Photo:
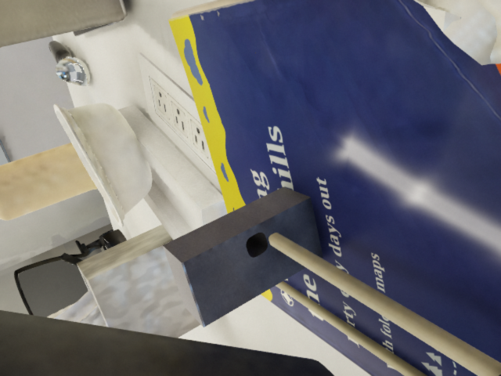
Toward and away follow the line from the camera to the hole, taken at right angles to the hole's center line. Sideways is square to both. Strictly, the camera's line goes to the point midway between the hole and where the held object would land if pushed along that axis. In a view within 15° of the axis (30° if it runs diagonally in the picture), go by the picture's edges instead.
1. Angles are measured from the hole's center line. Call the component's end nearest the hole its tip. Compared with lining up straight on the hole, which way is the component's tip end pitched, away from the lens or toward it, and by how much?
Away from the lens, 6°

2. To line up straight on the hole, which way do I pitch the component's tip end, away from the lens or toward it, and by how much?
Toward the lens, 6°

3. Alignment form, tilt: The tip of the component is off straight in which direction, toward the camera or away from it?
The tip is off straight by 6° away from the camera.

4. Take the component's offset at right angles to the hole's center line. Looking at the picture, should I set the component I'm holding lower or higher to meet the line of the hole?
lower

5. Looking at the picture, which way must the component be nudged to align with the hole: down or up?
Down

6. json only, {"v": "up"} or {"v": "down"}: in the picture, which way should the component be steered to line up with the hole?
{"v": "down"}
